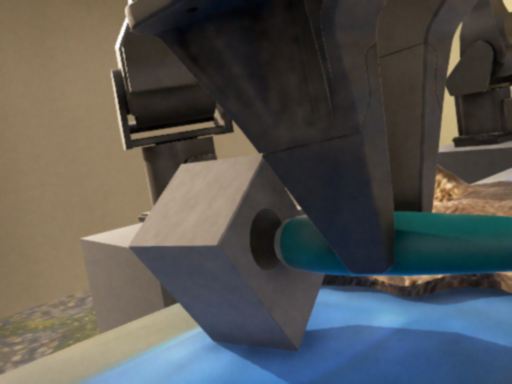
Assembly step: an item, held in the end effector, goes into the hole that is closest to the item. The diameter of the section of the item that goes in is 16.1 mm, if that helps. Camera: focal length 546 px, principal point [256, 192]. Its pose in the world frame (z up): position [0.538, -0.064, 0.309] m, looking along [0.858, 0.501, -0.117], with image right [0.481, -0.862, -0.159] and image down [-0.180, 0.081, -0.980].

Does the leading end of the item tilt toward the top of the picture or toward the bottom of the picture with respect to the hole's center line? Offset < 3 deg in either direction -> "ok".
ok
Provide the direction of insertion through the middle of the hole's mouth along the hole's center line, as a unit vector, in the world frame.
[0.08, 1.00, 0.00]
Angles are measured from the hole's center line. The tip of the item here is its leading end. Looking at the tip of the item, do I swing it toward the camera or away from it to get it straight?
Toward
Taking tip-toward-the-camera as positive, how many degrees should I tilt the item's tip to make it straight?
7 degrees
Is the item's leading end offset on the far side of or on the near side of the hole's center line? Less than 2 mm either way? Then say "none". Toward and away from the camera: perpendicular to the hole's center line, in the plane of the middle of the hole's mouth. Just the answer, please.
Far side
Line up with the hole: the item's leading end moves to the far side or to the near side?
Near side
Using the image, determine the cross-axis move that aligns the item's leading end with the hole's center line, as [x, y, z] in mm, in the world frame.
[-4.4, 0.4, 2.3]
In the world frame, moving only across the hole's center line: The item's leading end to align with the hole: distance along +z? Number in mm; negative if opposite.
2.3
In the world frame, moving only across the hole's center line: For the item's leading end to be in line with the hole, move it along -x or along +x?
-x
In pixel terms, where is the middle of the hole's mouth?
[267, 239]
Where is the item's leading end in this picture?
[286, 243]
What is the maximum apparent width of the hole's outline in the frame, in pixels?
63
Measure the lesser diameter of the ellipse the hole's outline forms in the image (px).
35
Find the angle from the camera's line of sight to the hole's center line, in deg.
56
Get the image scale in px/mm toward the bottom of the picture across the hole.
3.6
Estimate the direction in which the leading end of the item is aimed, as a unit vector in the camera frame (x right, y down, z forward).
[-0.74, 0.06, 0.67]
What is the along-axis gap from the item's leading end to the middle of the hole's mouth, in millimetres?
2.9
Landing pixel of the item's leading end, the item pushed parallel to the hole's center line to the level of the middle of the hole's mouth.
[277, 243]
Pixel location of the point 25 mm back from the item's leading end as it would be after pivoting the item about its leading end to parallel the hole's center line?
[368, 242]
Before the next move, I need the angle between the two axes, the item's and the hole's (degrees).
7
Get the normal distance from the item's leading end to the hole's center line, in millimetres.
5.0
